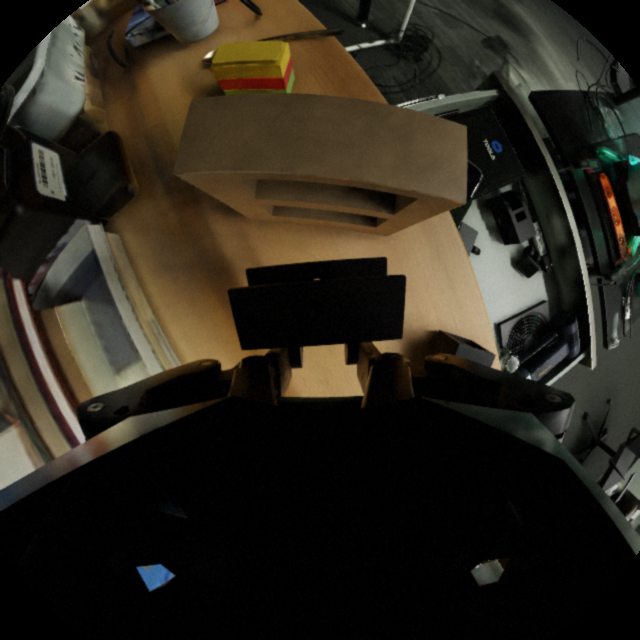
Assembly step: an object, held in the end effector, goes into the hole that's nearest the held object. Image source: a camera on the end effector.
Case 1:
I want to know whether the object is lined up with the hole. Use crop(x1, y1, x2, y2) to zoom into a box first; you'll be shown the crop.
crop(160, 40, 500, 380)
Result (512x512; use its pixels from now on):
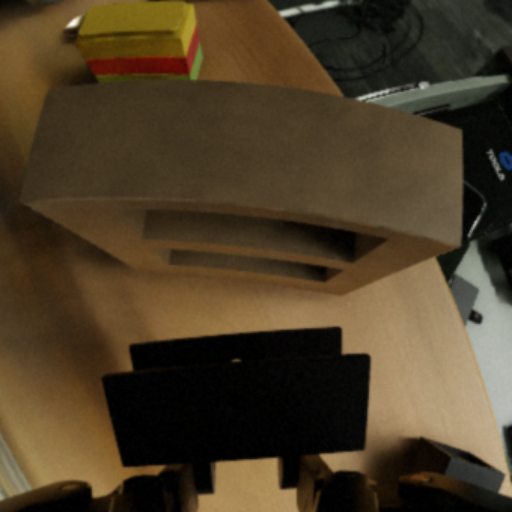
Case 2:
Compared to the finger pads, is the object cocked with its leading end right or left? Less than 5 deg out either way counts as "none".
none
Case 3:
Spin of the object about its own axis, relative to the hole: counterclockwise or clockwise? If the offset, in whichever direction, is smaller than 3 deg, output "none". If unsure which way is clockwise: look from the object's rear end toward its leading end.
none
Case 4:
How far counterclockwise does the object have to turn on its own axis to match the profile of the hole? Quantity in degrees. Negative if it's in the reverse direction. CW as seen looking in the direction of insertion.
1
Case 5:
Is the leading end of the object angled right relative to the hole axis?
no
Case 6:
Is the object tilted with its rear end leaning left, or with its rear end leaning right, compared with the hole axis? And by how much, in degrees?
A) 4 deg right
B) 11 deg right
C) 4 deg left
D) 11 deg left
B
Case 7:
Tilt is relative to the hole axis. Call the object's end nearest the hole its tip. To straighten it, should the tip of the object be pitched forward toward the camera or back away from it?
The tip should be pitched back away from the camera.
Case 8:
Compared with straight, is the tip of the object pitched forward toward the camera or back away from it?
The tip is pitched forward toward the camera.
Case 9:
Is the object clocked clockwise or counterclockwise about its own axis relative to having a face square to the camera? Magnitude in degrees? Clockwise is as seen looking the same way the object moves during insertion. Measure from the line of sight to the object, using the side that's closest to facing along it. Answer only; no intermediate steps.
2 deg counterclockwise
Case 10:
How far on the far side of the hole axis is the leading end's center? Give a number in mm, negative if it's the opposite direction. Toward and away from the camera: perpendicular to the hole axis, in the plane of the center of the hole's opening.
-2.8
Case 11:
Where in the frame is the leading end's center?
[234, 347]
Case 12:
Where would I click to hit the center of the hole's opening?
[248, 233]
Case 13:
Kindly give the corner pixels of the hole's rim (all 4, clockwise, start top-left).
[108, 207], [389, 239], [353, 263], [142, 239]
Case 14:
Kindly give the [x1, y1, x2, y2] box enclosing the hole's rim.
[108, 207, 389, 263]
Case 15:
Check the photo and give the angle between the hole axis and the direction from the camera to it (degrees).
75
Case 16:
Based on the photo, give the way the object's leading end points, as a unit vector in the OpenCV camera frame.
[-0.08, -0.89, -0.44]
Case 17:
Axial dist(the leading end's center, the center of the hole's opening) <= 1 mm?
no
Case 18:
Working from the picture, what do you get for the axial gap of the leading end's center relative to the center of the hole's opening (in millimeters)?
37.0
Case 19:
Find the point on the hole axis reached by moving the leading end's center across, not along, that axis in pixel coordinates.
[234, 347]
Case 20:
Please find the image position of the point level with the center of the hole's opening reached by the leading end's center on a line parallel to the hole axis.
[248, 231]
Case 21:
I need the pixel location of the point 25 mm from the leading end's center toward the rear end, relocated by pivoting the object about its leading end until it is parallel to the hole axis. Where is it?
[225, 425]
